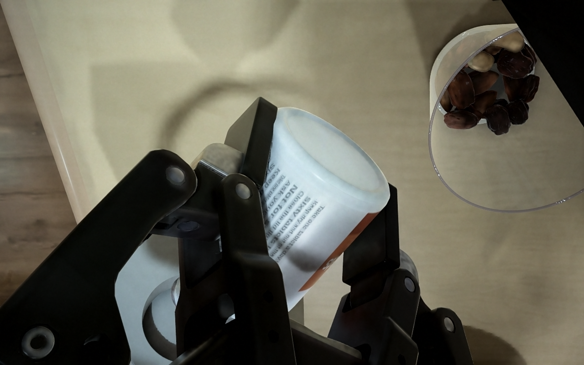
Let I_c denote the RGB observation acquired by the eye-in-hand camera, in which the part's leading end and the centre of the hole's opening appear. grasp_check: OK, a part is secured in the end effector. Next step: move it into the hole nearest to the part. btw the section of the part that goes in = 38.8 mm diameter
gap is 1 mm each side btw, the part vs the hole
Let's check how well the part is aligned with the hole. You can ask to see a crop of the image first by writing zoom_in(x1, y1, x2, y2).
zoom_in(60, 65, 360, 365)
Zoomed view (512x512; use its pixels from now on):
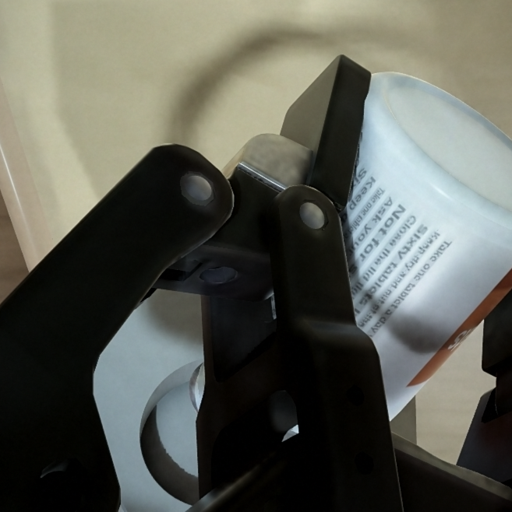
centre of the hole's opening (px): [220, 428]
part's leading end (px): [259, 410]
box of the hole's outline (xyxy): [139, 356, 296, 508]
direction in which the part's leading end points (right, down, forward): [-0.56, 0.72, 0.41]
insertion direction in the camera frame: [-0.26, 0.55, 0.79]
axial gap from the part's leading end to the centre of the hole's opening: 21 mm
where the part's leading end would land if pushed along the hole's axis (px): [249, 437]
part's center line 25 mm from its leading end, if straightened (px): [274, 372]

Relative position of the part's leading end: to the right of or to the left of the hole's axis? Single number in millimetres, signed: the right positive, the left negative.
8

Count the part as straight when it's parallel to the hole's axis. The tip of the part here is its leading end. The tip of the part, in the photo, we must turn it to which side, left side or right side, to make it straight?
right

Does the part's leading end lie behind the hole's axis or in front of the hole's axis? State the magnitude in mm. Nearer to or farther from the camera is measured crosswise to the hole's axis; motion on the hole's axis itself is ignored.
0 mm

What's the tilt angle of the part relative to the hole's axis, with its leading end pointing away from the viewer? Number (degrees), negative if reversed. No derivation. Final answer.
-26

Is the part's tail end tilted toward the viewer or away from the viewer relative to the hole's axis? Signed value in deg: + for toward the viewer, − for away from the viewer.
-26
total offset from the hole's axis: 8 mm
